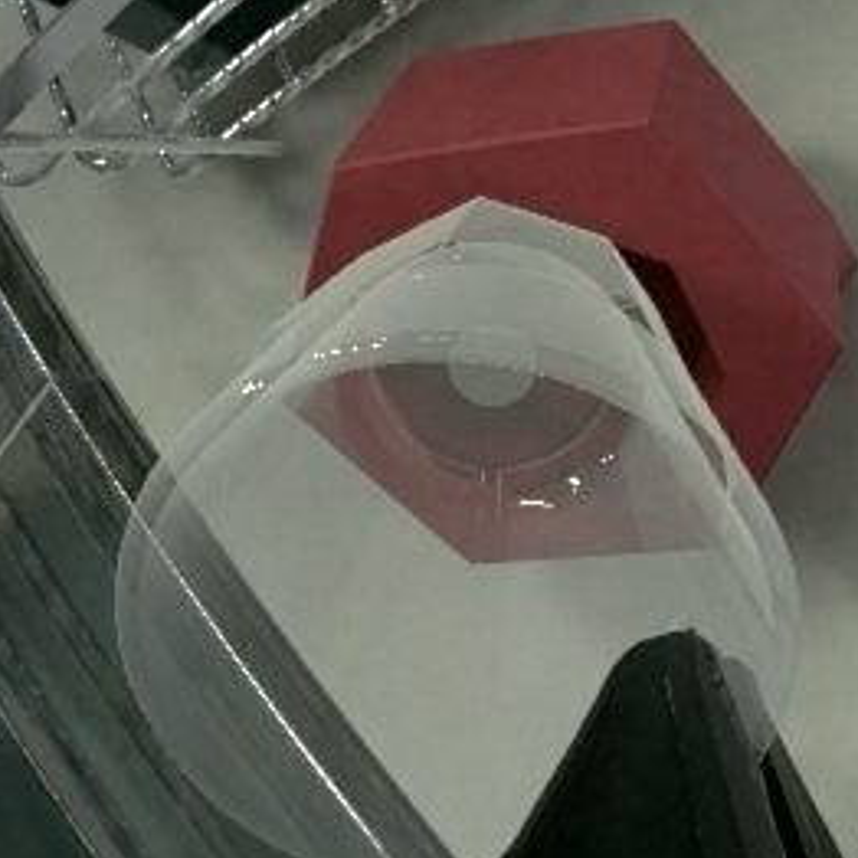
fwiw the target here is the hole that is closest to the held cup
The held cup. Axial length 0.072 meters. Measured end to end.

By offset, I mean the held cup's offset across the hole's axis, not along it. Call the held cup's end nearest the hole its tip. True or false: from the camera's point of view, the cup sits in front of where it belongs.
True

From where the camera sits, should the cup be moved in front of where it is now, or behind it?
behind

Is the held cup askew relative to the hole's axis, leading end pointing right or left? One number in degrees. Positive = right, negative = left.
-4

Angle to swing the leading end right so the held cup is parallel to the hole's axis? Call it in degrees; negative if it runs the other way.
4

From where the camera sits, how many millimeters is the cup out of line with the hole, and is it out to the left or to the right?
8 mm, to the left

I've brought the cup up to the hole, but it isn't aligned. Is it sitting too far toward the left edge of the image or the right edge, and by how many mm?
The left edge, 8 mm

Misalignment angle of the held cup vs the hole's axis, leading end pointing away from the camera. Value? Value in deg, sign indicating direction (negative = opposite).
13

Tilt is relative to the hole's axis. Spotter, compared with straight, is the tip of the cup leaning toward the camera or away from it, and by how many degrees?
Away from the camera, 13°
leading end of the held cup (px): [493, 357]
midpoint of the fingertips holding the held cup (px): [746, 659]
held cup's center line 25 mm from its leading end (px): [482, 436]
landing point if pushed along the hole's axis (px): [507, 317]
